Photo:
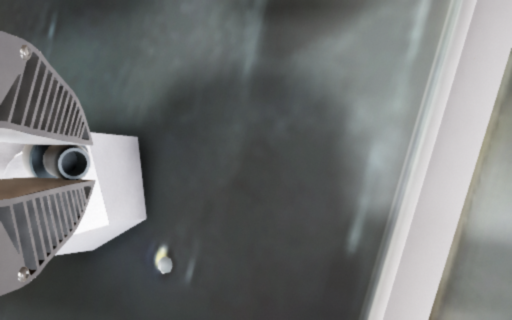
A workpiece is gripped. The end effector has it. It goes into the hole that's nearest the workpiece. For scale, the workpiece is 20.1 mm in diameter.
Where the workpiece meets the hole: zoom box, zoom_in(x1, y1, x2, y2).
zoom_in(0, 50, 200, 250)
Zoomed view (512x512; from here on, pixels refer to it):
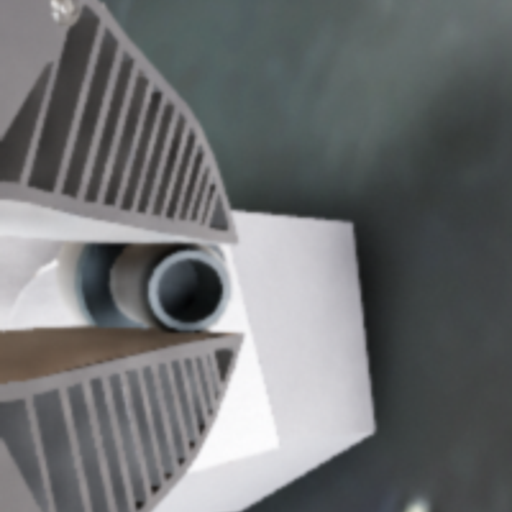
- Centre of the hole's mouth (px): (105, 337)
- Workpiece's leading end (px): (130, 274)
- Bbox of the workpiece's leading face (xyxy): [53, 201, 203, 346]
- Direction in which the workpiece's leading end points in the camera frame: [-0.54, -0.07, 0.84]
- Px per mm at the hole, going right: 7.5
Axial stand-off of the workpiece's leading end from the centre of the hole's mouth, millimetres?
Unclear when looking along the axis: probably 0 to 12 mm. A side view would settle it.
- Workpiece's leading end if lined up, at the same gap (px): (108, 335)
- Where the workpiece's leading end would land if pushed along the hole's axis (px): (127, 276)
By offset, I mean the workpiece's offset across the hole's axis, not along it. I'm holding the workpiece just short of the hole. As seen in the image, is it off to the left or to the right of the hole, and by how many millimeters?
To the right, 2.7 mm
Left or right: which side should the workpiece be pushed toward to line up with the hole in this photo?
left
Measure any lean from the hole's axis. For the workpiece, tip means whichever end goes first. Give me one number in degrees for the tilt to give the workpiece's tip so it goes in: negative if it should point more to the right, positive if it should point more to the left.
-6°
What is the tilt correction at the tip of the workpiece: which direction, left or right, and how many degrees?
Right, 6°
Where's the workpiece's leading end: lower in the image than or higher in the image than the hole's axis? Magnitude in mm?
Higher, 8.7 mm
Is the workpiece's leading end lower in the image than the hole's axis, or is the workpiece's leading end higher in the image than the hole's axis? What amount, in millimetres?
Higher, 8.7 mm
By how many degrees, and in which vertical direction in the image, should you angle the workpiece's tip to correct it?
8° down
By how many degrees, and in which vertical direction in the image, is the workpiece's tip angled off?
8° up
